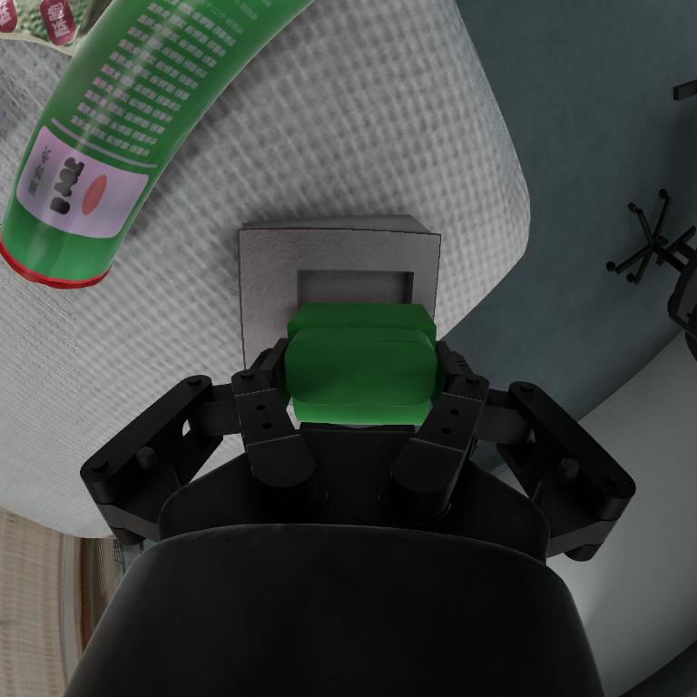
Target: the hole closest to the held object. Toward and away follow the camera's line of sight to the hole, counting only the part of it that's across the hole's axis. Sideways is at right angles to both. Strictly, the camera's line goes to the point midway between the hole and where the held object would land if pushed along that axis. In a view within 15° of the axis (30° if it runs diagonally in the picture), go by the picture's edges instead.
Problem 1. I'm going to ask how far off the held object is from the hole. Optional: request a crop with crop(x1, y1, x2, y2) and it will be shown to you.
crop(180, 160, 470, 450)
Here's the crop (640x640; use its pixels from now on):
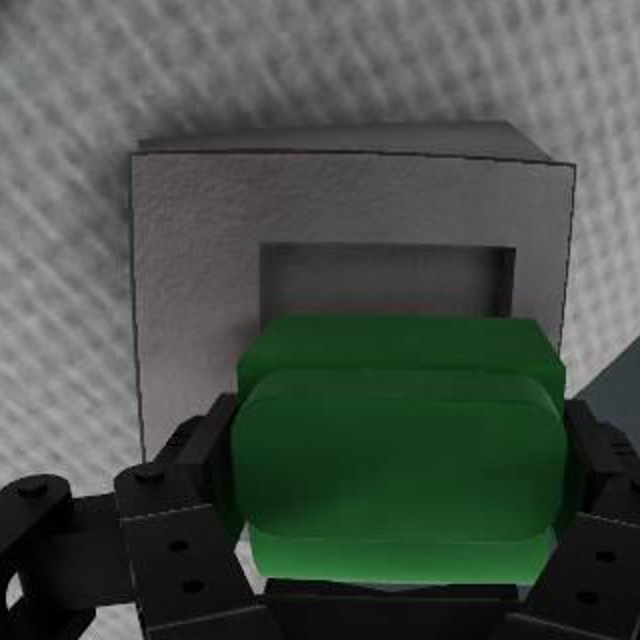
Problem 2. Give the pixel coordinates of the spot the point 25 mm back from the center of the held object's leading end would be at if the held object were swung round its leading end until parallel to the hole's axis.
(422, 478)
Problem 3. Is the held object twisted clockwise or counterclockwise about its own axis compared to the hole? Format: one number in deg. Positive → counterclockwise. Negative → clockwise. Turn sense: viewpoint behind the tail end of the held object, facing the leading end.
2
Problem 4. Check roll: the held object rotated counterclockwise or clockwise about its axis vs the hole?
counterclockwise
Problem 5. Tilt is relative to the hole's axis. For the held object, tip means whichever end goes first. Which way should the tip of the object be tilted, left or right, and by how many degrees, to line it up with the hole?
Left, 10 degrees
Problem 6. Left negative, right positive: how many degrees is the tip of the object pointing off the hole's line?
10°
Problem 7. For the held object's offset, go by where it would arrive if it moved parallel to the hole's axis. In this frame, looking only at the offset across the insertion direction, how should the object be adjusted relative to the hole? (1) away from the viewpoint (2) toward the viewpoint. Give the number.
2
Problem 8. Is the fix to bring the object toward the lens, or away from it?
Toward the lens, 14.2 mm.
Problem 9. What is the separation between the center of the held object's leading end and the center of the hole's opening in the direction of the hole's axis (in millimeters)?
11.7
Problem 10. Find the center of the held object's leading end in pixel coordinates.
(403, 434)
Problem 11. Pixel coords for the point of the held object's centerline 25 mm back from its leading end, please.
(400, 478)
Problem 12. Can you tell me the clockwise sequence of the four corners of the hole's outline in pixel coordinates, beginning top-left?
(259, 241), (516, 247), (496, 470), (262, 475)
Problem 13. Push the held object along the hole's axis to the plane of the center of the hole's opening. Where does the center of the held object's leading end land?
(396, 417)
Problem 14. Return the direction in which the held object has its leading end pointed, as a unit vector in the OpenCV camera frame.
[0.06, -0.35, 0.93]
